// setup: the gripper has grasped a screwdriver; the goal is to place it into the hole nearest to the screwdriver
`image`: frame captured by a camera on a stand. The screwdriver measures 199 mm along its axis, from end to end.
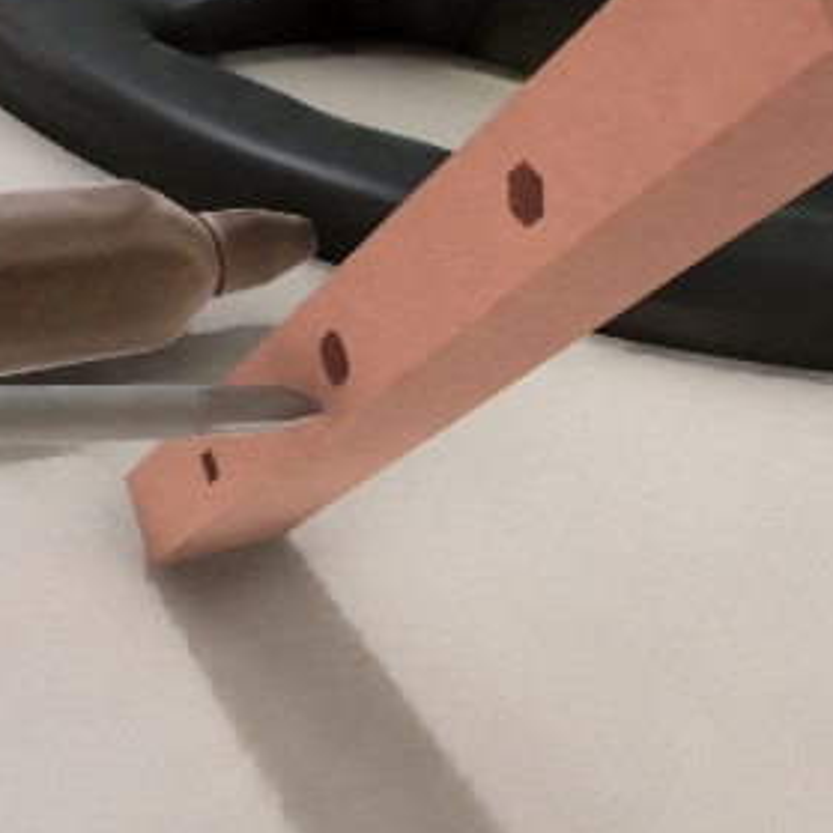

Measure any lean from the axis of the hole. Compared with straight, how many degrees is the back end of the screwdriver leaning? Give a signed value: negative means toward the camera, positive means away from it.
-4°

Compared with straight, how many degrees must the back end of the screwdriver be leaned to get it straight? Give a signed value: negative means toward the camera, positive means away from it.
+4°

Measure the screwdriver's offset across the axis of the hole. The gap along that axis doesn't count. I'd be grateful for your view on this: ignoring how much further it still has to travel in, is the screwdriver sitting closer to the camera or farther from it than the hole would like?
farther

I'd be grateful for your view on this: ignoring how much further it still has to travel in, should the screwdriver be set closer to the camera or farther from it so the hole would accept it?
closer

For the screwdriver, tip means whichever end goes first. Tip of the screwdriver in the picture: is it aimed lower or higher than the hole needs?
lower

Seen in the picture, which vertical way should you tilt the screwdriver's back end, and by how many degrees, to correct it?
Down, 10°

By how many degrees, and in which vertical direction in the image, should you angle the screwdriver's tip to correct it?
10° up

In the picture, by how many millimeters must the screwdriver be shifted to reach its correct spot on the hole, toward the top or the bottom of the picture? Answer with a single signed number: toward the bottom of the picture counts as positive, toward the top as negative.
-5.2 mm
